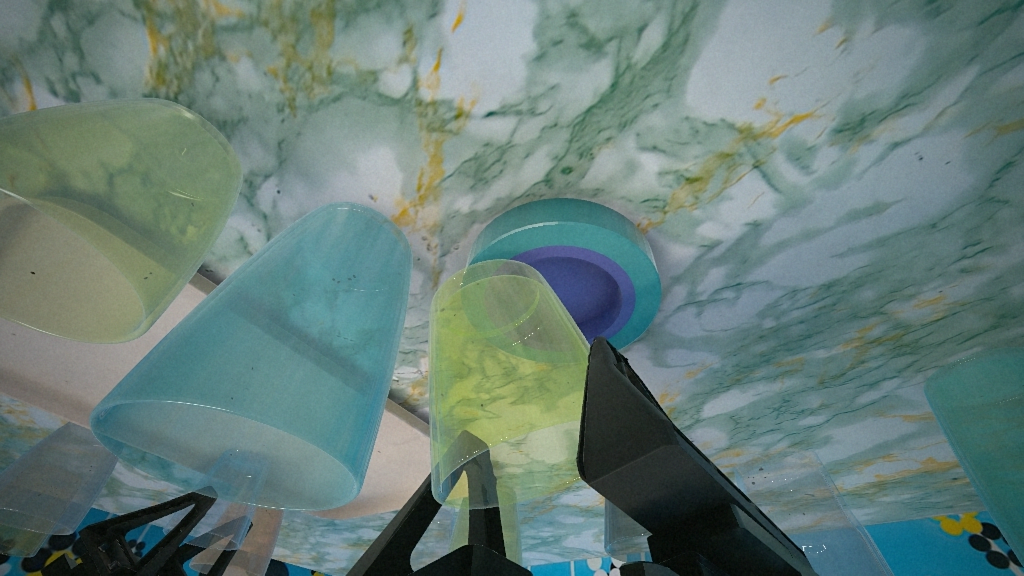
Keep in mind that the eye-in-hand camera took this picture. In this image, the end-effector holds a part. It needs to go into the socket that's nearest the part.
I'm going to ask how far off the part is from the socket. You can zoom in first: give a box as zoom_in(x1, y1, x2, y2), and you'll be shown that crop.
zoom_in(230, 66, 740, 576)
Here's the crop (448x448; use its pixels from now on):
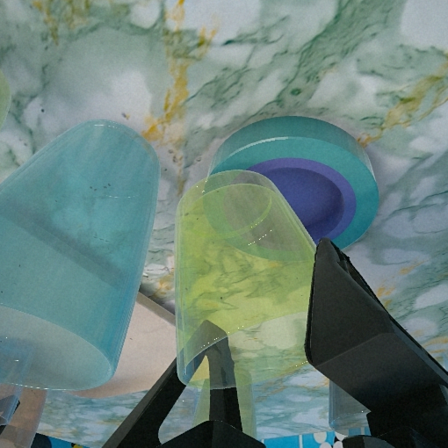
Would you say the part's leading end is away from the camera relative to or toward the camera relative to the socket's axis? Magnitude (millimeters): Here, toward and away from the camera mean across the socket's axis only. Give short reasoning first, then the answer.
Leading end at x=227, y=205, socket at x=288, y=210
Gap along the axis ≈ 9.3 mm
Pushed straight in, it lands at x=229, y=194
Its miss has a component of 11.7 px toward the camera
Scale that way ≈ 1.27 px/mm
Offset = 11.7 / 1.27 = 9.2 mm
Final answer: toward, 9.2 mm
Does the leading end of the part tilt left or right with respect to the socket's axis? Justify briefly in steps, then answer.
Leading end at x=227, y=205
50 mm back along its center line: x=253, y=288
If it were straight, that would be at x=213, y=287
The difference has a component of 38.9 px right
At about 2.27 px/mm, that's 38.9 / 2.27 = 17.1 mm
Its rear end leans asin(17.1 / 50) = 20° that way, so its leading end points left
Final answer: left
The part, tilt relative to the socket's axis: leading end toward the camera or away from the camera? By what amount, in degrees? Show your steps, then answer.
If it were straight, the part would be seen about 46° from end-on
It's seen about 51° from end-on
Its rear end leans 51 - 46 = 5° away from the camera, so its leading end points toward the camera
Final answer: toward, 5°
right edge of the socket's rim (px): x=343, y=214
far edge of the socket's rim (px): x=283, y=244
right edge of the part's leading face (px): x=275, y=196
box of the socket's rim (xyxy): [234, 167, 344, 244]
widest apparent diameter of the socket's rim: 110 px
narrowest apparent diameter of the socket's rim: 77 px
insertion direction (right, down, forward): [0.07, -0.68, 0.73]
